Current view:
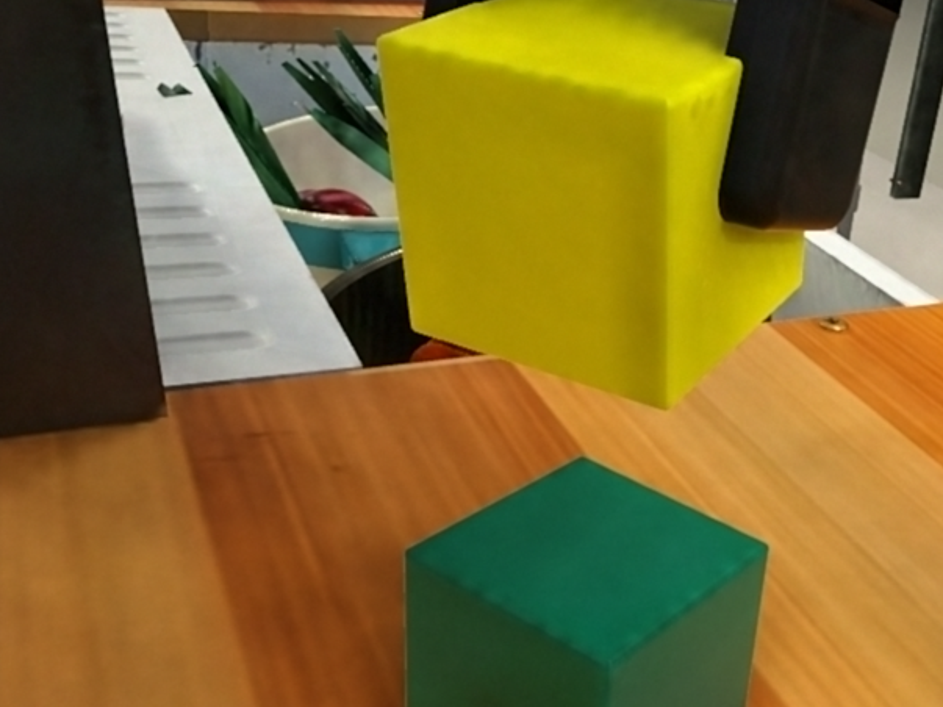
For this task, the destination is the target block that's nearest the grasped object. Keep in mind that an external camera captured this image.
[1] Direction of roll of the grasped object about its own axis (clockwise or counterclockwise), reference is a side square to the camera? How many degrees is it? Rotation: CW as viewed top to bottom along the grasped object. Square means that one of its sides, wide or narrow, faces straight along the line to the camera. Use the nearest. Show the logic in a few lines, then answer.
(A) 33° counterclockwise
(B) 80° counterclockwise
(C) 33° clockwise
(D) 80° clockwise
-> Across its bottom, its midline runs from (500, 274) to (742, 344)
Square to the camera, that would run from (471, 310) to (756, 306)
So it's rolled about 33° clockwise
=> C
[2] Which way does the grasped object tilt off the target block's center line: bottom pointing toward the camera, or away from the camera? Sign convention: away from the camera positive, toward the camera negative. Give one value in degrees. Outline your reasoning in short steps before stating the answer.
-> If it were straight, the grasped object would be seen about 66° from end-on
It's seen about 61° from end-on
Its top leans 66 - 61 = 5° toward the camera, so its bottom points away from the camera
=> 5
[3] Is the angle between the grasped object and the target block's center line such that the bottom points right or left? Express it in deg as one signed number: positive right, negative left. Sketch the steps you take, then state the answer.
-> Bottom at (616, 308)
20 mm back along its center line: (612, 122)
If it were straight, that would be at (630, 117)
The difference has a component of 17.7 px left
At about 10.6 px/mm, that's 17.7 / 10.6 = 1.7 mm
Its top leans asin(1.7 / 20) = 5° that way, so its bottom points right
=> 5
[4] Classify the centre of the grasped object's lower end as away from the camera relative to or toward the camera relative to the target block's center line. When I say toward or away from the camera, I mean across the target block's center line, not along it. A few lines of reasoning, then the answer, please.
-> Bottom at (616, 308), target block at (593, 545)
Gap along the axis ≈ 28.3 mm
Pushed straight on, it lands at (599, 536)
Its miss has a component of 9.1 px away from the camera
Scale that way ≈ 5.05 px/mm
Offset = 9.1 / 5.05 = 1.8 mm
=> Away
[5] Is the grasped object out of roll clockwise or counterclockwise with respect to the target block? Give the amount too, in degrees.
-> 8° counterclockwise
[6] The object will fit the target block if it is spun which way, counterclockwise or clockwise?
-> clockwise
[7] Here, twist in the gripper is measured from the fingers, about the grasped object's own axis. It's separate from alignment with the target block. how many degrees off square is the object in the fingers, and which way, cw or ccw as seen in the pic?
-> 2° ccw
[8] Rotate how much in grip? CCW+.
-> -2°
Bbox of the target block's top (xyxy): [399, 451, 774, 667]
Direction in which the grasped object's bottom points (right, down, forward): [-0.06, 0.85, 0.53]
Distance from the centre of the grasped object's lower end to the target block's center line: 1.9 mm
